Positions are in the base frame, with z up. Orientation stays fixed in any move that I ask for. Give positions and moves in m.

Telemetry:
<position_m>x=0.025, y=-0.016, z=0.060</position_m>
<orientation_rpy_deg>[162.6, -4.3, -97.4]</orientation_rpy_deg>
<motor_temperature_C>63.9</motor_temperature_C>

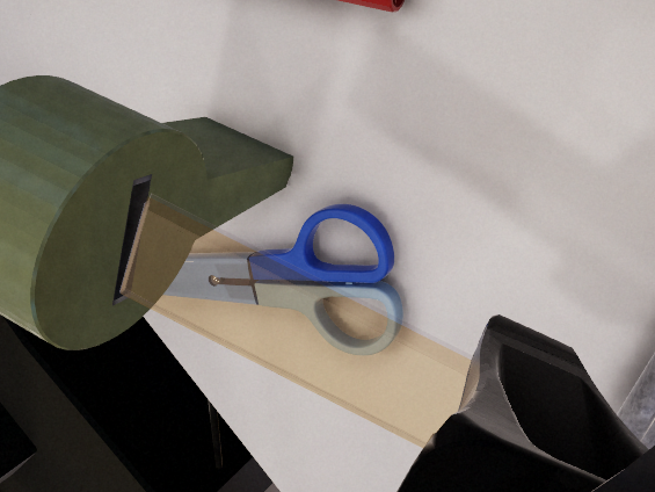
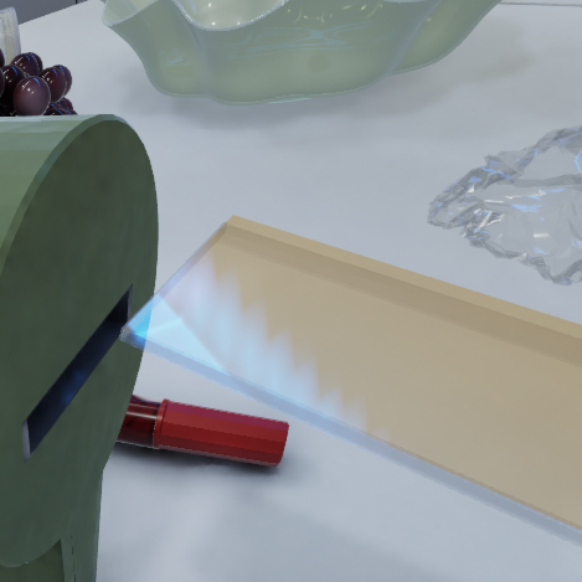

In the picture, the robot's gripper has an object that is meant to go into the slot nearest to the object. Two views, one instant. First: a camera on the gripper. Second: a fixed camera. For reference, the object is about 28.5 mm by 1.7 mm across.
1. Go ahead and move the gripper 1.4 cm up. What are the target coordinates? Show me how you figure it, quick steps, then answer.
Now at x=0.025, y=-0.016, z=0.060
Move by x=0.000, y=0.000, z=0.014
x: 0.025 + 0.000 = 0.025
y: -0.016 + 0.000 = -0.016
z: 0.060 + 0.014 = 0.074
Answer: x=0.025, y=-0.016, z=0.074
